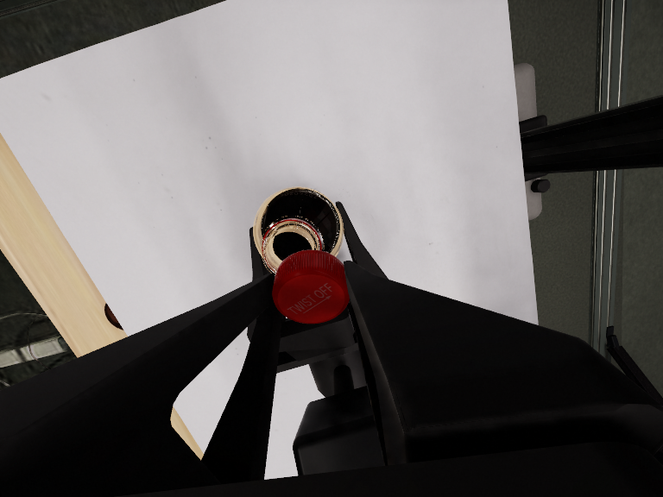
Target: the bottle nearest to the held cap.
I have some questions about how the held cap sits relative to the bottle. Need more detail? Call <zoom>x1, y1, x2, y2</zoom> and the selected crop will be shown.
<zoom>240, 190, 410, 360</zoom>
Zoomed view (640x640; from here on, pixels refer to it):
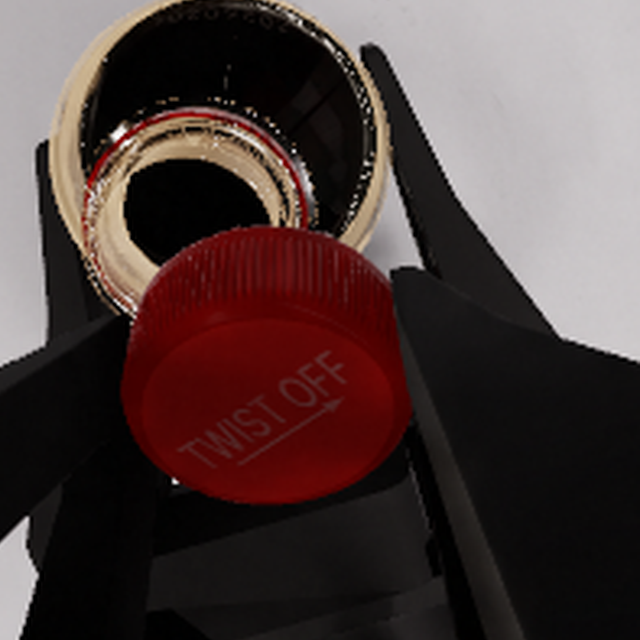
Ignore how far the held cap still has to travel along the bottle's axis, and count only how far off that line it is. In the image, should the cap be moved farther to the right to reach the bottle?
No
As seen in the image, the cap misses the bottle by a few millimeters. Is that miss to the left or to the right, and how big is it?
To the right, 11.8 mm
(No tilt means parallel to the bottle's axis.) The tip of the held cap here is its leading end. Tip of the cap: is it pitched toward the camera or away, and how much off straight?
Toward, 18°
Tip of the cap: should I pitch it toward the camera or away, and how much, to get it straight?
Away, 18°
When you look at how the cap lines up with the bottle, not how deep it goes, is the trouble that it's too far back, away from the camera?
Yes
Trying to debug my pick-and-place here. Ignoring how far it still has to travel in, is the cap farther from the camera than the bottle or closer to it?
Farther
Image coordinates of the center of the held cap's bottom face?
(271, 334)
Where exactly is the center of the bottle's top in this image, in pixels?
(185, 247)
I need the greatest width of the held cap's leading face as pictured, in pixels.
268
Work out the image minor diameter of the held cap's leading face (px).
205
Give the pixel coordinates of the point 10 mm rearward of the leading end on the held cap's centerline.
(269, 398)
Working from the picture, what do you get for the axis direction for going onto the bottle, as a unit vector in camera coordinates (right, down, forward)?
[-0.06, -0.25, 0.97]
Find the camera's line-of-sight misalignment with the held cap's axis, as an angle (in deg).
41
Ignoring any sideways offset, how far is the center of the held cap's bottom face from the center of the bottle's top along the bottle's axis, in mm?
11.8 mm
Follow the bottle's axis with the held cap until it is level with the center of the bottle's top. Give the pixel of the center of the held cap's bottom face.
(273, 298)
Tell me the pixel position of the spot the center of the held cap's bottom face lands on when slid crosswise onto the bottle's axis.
(173, 277)
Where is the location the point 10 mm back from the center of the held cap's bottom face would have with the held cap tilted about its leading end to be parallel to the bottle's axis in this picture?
(269, 371)
